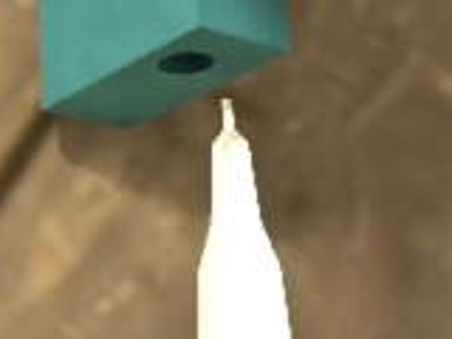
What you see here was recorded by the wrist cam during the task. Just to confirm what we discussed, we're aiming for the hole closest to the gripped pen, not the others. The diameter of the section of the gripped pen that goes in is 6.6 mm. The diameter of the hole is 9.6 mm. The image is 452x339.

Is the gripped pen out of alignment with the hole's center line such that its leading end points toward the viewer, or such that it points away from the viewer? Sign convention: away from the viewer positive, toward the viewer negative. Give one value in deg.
-6
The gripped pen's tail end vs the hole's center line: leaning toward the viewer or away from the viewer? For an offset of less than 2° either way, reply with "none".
Away
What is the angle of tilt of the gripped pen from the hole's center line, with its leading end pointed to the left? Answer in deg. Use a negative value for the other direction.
-1
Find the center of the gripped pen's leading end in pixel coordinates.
[226, 100]
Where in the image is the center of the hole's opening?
[185, 63]
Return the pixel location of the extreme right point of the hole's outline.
[214, 61]
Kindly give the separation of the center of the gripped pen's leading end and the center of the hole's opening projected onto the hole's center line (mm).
5.6 mm
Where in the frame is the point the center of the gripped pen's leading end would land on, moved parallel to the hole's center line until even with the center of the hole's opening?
[223, 69]
